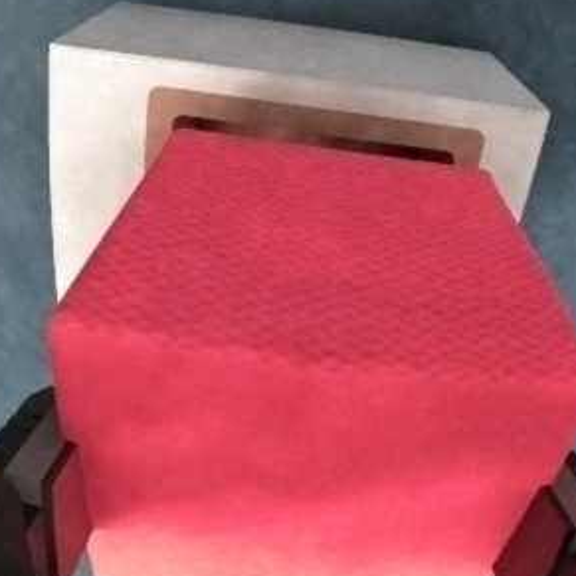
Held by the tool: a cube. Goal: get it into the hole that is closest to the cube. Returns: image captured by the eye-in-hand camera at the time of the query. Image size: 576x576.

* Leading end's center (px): (313, 282)
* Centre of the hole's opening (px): (297, 256)
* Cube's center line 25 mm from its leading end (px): (310, 349)
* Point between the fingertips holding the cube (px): (304, 448)
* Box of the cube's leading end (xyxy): [165, 124, 491, 397]
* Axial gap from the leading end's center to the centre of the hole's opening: 20.0 mm
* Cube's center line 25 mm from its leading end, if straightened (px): (312, 351)
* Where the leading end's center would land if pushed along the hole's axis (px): (313, 238)
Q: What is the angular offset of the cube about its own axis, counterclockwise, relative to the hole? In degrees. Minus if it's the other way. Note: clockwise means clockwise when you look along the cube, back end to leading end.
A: 0
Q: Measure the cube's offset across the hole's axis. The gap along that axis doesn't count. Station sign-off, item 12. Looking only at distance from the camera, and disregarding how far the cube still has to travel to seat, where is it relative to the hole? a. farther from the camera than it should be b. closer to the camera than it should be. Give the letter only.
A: b
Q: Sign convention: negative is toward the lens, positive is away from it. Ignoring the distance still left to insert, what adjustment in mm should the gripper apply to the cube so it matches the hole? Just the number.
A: 5.9
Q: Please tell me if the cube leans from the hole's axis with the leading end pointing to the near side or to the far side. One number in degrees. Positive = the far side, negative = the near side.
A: +1
